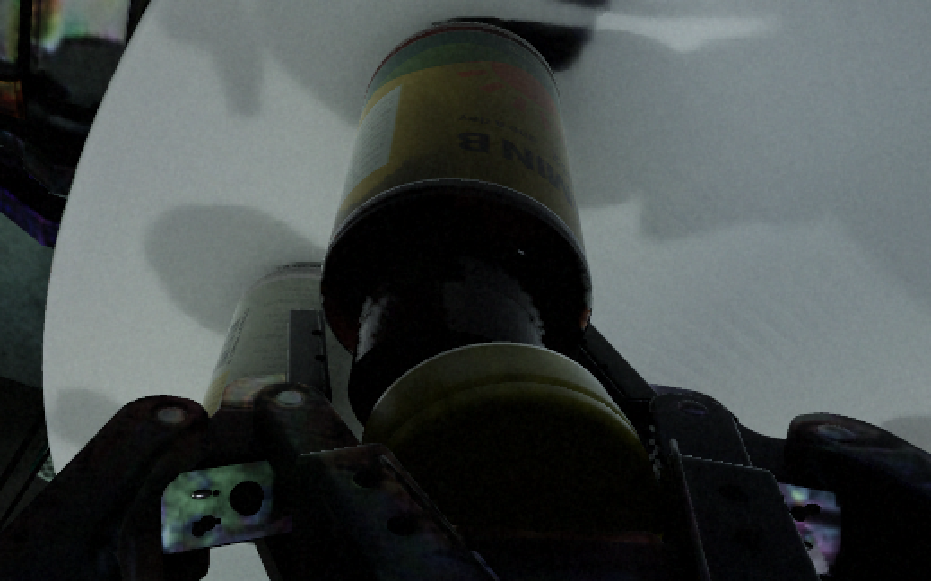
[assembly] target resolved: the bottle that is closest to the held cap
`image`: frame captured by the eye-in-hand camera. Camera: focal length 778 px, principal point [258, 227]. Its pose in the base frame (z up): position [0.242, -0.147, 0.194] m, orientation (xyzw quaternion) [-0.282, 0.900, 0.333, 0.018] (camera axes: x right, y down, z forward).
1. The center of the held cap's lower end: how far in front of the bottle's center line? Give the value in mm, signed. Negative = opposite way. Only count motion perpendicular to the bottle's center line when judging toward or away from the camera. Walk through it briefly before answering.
Leading end at [488, 451], bottle at [445, 401]
Gap along the axis ≈ 8.1 mm
Pushed straight on, it lands at [488, 411]
Its miss has a component of 6.4 px away from the viewer
Scale that way ≈ 4.14 px/mm
Offset = 6.4 / 4.14 = 1.5 mm
Final answer: -1.5
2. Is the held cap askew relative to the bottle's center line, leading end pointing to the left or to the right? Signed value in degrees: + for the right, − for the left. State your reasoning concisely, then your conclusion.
Leading end at [488, 451]
10 mm back along its center line: [504, 497]
If it were straight, that would be at [489, 507]
The difference has a component of 15.3 px to the right
At about 7.3 px/mm, that's 15.3 / 7.3 = 2.1 mm
Its back end leans asin(2.1 / 10) = 12° that way, so its leading end points to the left
Final answer: -12
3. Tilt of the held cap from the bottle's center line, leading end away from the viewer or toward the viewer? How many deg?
Away, 12°
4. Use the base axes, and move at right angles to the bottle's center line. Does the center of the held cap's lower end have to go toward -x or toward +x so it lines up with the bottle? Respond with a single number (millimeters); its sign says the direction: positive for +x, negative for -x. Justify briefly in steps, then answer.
Move to the right ≈ -6.7 mm, along [-0.78, -0.63, 0.00]
Move away from the viewer ≈ -1.6 mm, along [-0.63, 0.78, 0.00]
x: -6.7 × -0.78 + -1.6 × -0.63 = 6.2 mm
Final answer: 6.2
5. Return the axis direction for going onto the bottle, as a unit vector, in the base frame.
[0.00, 0.00, -1.00]
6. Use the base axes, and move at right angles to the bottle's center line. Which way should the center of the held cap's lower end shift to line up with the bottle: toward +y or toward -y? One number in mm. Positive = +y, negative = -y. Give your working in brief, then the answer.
Move to the right ≈ -6.7 mm, along [-0.78, -0.63, 0.00]
Move away from the viewer ≈ -1.6 mm, along [-0.63, 0.78, 0.00]
y: -6.7 × -0.63 + -1.6 × 0.78 = 3.0 mm
Final answer: 3.0
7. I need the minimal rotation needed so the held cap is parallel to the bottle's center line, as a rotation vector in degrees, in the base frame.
[-17, 2, 0]
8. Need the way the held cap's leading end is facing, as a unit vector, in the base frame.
[0.03, 0.30, -0.95]
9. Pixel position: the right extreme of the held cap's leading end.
[619, 445]
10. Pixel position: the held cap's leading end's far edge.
[491, 547]
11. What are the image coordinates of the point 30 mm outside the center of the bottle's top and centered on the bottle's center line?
[438, 572]
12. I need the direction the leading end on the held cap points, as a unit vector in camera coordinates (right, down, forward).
[0.04, -0.39, 0.92]
